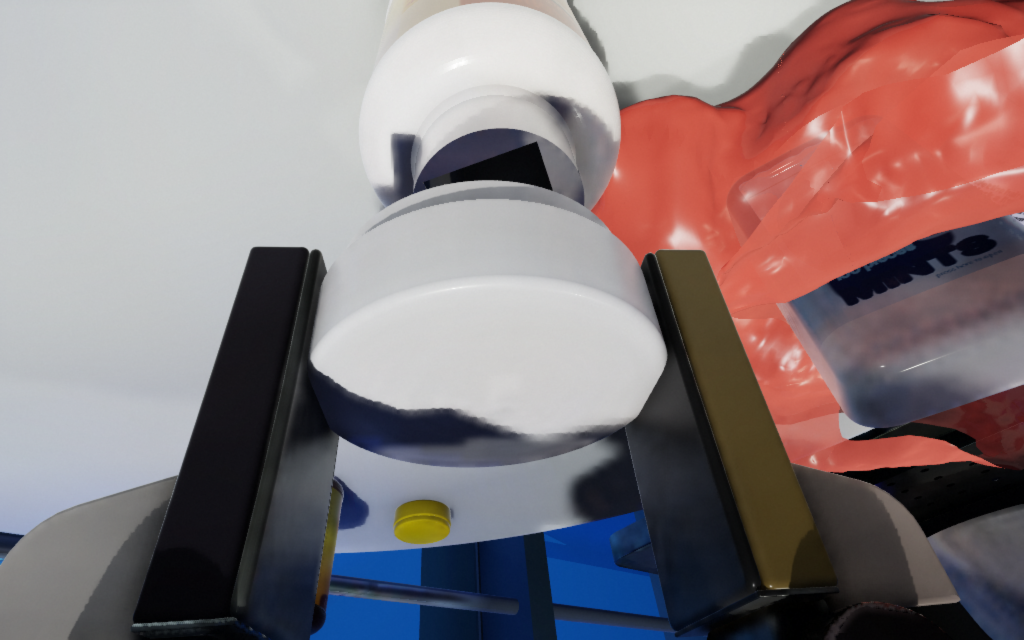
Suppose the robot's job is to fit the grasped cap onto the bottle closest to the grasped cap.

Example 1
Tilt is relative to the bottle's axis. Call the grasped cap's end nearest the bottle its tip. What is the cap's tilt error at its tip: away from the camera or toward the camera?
The tip is off by 7° toward the camera.

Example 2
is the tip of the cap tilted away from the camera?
no

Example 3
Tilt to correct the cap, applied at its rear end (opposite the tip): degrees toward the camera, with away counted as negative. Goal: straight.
7°

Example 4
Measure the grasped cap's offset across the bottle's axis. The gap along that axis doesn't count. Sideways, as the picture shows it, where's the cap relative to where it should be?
Too far left

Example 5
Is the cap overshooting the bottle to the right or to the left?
left

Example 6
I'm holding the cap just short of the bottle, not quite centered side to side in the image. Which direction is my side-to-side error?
Leftward.

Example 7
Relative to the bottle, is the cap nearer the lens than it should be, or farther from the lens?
Nearer

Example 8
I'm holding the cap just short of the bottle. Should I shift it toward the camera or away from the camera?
I should shift it away from the camera.
